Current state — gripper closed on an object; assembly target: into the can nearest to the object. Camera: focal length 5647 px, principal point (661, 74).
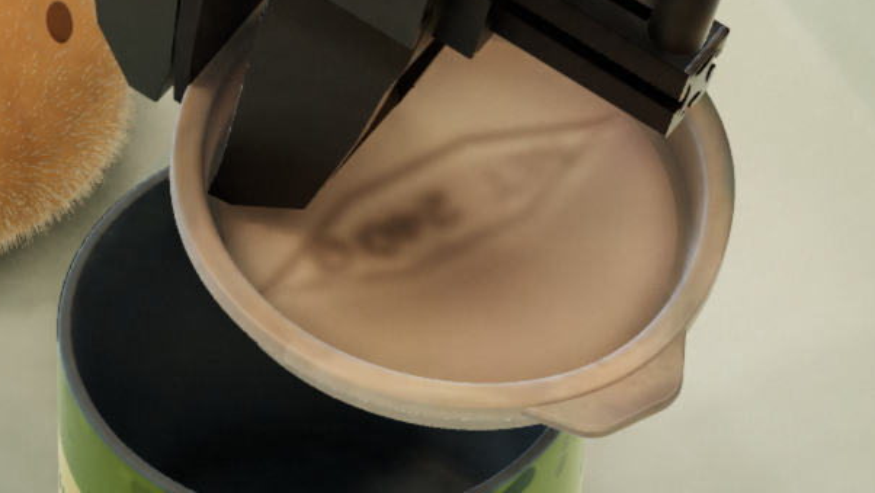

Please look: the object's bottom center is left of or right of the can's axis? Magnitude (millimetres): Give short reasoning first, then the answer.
Bottom at (447, 223), can at (326, 323)
Gap along the axis ≈ 22.7 mm
Pushed straight in, it lands at (439, 354)
Its miss has a component of 114.3 px right
Scale that way ≈ 8.52 px/mm
Offset = 114.3 / 8.52 = 13.4 mm
Answer: Right, 13.4 mm
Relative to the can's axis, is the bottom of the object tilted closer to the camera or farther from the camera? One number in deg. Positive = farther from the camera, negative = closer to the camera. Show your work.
If it were straight, the object would be seen about 43° from end-on
It's seen about 38° from end-on
Its back end leans 43 - 38 = 5° closer to the camera, so its bottom points farther from the camera
Answer: 5
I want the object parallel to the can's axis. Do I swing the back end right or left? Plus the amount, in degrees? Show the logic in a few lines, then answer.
Bottom at (447, 223)
10 mm back along its center line: (456, 169)
If it were straight, that would be at (451, 163)
The difference has a component of 4.8 px right
At about 8.85 px/mm, that's 4.8 / 8.85 = 0.5 mm
Its back end leans asin(0.5 / 10) = 3° that way, so its bottom points left
Answer: Left, 3 degrees
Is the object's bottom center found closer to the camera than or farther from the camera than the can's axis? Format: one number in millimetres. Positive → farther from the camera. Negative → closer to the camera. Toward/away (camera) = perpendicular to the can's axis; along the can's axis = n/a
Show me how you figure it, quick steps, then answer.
Bottom at (447, 223), can at (326, 323)
Gap along the axis ≈ 22.7 mm
Pushed straight in, it lands at (439, 354)
Its miss has a component of 25.8 px closer to the camera
Scale that way ≈ 6.39 px/mm
Offset = 25.8 / 6.39 = 4.0 mm
Answer: -4.0
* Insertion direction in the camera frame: [-0.07, 0.70, 0.72]
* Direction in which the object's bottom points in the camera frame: [-0.12, 0.63, 0.76]
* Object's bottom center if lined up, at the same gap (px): (332, 192)
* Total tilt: 6 degrees
